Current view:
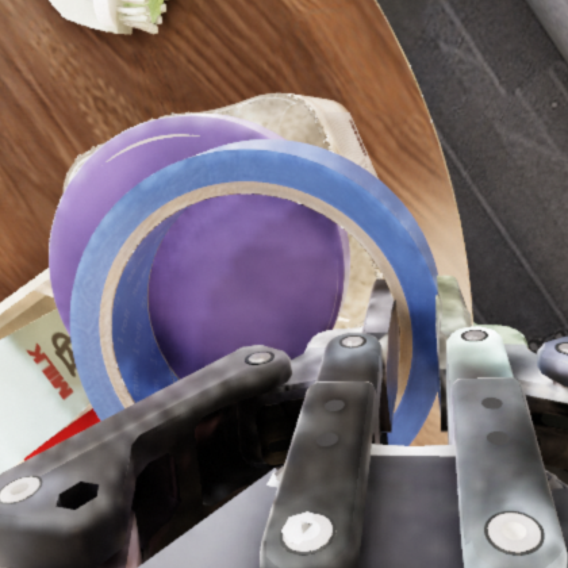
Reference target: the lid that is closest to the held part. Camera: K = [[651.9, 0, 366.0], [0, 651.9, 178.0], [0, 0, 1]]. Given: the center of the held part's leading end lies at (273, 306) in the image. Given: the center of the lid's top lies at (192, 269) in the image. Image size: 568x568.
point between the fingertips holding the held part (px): (417, 313)
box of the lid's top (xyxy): [46, 116, 342, 415]
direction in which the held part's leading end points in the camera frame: [0.09, -0.16, 0.98]
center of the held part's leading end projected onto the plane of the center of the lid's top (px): (278, 300)
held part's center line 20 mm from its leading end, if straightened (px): (257, 328)
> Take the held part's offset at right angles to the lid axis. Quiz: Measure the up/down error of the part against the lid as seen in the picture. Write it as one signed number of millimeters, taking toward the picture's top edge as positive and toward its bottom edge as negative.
-9.1 mm
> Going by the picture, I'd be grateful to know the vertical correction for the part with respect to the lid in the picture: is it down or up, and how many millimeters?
Up, 9.1 mm
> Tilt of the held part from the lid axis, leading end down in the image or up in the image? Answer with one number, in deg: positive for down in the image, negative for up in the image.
-4
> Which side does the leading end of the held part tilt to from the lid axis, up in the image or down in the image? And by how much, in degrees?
up, 4 degrees
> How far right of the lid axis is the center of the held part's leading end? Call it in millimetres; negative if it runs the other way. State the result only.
+26.2
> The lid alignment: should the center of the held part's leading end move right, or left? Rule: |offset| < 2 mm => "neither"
left
